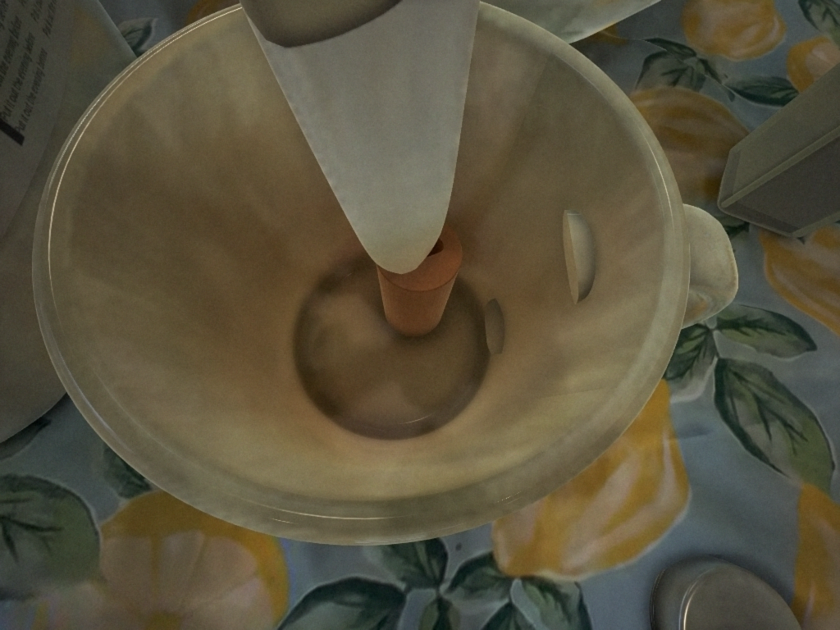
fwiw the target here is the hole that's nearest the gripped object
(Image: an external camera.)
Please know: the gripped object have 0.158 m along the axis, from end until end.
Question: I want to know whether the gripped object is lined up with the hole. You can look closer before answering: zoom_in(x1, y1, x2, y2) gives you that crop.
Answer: zoom_in(210, 50, 560, 400)
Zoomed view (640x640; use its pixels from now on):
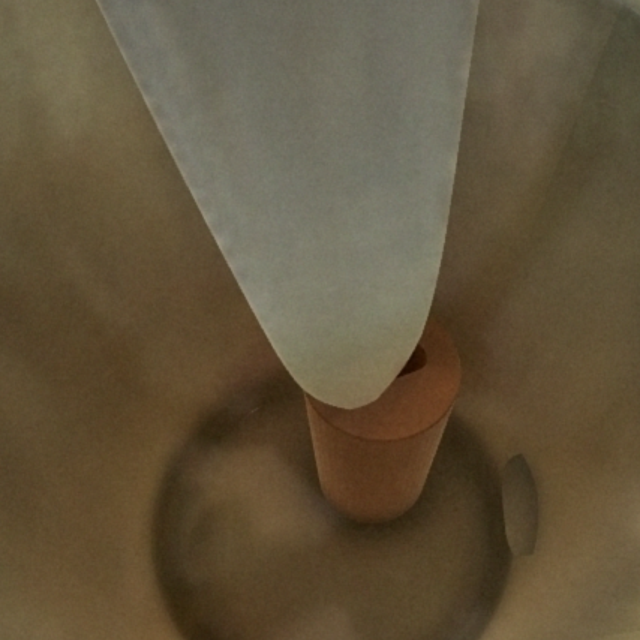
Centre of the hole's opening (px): (381, 366)
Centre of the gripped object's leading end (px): (360, 399)
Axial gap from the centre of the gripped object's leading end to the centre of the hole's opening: 9 mm
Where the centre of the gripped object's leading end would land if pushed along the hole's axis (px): (359, 426)
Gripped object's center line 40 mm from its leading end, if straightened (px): (366, 115)
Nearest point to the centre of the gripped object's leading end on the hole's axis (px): (384, 333)
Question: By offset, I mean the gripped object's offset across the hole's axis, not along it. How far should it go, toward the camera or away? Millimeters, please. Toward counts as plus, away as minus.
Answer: -10 mm
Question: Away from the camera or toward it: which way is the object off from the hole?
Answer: toward
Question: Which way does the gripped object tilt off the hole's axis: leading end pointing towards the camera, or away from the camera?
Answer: Away
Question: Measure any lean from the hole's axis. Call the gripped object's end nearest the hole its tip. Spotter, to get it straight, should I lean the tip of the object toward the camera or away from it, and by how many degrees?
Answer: Toward the camera, 14.5°
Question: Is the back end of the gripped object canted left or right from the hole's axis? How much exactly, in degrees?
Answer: Left, 1.2°
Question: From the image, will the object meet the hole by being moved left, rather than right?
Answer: No
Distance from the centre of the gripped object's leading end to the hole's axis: 10 mm
